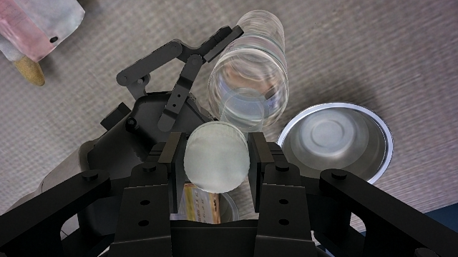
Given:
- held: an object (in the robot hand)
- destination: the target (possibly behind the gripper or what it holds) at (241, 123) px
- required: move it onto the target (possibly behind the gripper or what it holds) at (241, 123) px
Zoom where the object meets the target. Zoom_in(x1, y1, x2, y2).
zoom_in(160, 80, 280, 200)
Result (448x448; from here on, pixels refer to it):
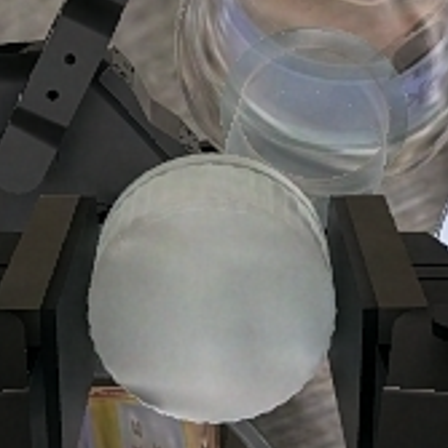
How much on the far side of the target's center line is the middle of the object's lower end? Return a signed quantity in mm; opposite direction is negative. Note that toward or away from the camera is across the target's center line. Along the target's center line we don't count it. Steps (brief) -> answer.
Leading end at (213, 264), target at (304, 161)
Gap along the axis ≈ 33.8 mm
Pushed straight on, it lands at (246, 144)
Its miss has a component of 3.7 px toward the camera
Scale that way ≈ 5.62 px/mm
Offset = 3.7 / 5.62 = 0.7 mm
=> -0.7
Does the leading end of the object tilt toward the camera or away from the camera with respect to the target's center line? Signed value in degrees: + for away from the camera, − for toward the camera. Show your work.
Leading end at (213, 264)
10 mm back along its center line: (211, 295)
If it were straight, that would be at (200, 308)
The difference has a component of 13.0 px toward the camera
At about 6.5 px/mm, that's 13.0 / 6.5 = 2.0 mm
Its rear end leans asin(2.0 / 10) = 12° that way, so its leading end points away from the camera
=> 12
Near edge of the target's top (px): (321, 90)
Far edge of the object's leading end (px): (192, 366)
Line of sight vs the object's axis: 23°
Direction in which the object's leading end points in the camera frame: [-0.01, -0.33, 0.94]
